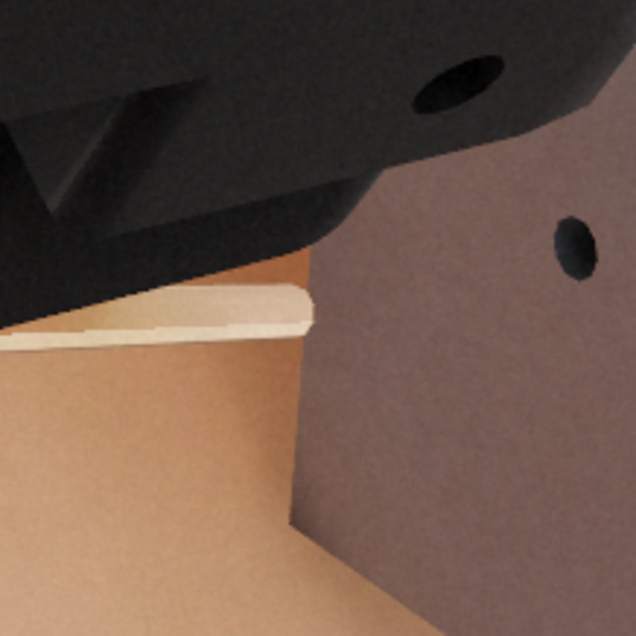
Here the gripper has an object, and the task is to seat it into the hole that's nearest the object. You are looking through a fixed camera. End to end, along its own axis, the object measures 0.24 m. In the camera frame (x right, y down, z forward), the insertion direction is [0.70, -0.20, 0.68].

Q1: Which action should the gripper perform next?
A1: Tilt the object's back end 8° down in the image and 19° farther from the camera, pivoting on its leading end. Move the object 1 mm down in the image and 3 mm closer to the camera. Then push it straight in.
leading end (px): [292, 311]
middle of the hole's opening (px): [575, 248]
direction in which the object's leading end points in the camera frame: [0.47, 0.00, 0.88]
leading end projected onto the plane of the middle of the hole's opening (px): [551, 243]
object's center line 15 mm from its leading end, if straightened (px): [118, 358]
